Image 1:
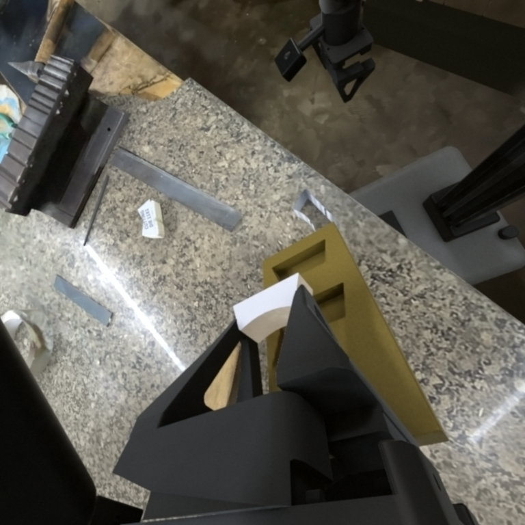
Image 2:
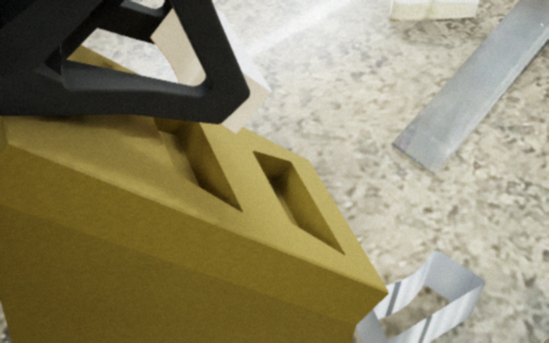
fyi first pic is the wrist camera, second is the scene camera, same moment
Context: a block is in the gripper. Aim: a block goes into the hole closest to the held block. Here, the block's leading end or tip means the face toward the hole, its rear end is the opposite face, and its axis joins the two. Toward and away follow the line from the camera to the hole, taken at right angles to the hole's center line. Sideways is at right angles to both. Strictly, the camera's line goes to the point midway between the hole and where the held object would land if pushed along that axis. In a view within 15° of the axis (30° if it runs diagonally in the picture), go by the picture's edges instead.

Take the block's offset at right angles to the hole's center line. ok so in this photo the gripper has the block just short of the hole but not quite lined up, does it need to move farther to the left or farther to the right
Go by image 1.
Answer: farther to the right
